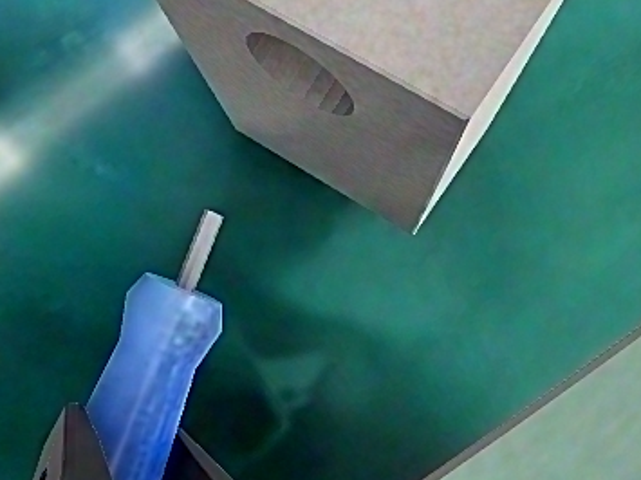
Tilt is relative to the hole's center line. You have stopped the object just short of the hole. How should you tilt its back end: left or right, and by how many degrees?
Left, 10°
